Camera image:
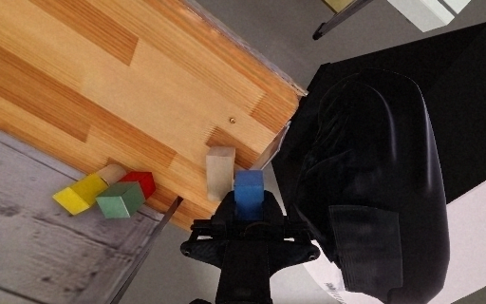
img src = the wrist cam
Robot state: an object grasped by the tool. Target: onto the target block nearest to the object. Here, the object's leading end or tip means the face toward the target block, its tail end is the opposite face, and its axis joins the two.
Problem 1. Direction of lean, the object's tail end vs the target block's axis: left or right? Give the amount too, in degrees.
1° left
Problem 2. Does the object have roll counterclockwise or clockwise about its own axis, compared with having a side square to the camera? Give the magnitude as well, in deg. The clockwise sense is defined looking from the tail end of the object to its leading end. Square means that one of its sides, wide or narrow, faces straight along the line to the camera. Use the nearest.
4° counterclockwise
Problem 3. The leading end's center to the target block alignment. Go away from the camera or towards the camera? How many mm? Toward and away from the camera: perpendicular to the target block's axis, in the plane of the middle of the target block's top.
8.6 mm towards
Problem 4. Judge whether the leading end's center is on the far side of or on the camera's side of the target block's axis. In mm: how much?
8.6 mm to the far side
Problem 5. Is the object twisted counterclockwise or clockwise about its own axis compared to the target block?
counterclockwise
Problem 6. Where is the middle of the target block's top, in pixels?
(219, 180)
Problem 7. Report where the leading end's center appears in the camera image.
(250, 192)
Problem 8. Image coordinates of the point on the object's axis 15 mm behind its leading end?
(250, 201)
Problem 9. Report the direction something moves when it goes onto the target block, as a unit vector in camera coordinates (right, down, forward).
[0.06, -0.39, 0.92]
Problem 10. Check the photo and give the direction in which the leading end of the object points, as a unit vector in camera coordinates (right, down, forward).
[0.07, -0.38, 0.92]
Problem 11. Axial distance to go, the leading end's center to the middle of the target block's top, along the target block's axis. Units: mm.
0.8 mm
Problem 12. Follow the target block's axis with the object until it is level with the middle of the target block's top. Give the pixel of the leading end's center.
(250, 192)
